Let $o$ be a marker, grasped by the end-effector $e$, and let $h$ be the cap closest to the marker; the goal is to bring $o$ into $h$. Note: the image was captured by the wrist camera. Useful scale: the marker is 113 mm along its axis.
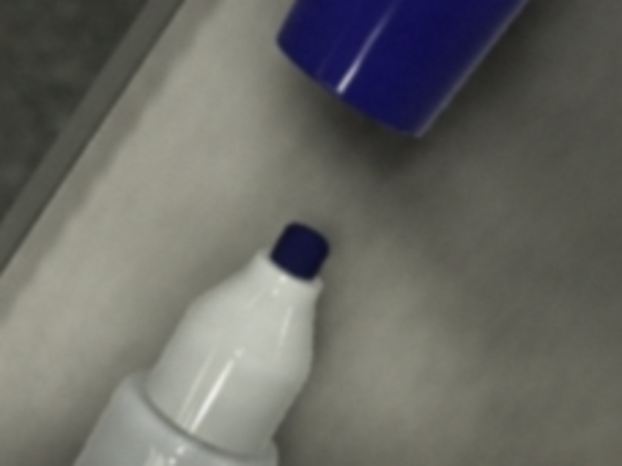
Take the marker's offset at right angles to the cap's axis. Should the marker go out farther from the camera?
No
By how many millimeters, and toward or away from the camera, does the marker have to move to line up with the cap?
2.8 mm toward the camera.
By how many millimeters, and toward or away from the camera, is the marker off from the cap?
2.8 mm away from the camera.
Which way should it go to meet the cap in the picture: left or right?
Left
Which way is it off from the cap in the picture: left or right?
Right
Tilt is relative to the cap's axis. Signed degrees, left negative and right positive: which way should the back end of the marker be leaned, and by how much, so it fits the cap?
-3.3°
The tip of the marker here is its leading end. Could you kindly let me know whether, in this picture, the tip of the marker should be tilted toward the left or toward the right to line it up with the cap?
The tip should be tilted toward the right.
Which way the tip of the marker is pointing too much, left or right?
It points too much to the left.
